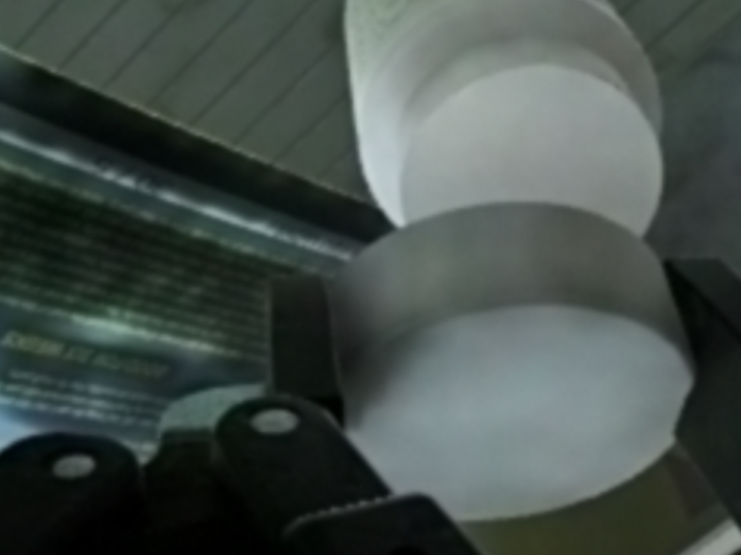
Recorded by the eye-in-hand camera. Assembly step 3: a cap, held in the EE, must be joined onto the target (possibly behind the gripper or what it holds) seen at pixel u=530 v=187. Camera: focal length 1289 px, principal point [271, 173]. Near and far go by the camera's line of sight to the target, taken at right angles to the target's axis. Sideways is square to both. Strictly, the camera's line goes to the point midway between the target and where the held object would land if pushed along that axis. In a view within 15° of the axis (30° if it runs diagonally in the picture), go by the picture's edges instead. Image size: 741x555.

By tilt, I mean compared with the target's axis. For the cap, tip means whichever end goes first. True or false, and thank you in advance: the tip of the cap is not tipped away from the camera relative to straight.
True
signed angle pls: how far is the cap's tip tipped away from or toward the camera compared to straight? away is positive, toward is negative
-20°
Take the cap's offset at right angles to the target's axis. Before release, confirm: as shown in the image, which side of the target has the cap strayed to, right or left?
Left
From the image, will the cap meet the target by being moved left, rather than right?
No
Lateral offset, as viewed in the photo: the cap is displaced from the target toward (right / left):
Left
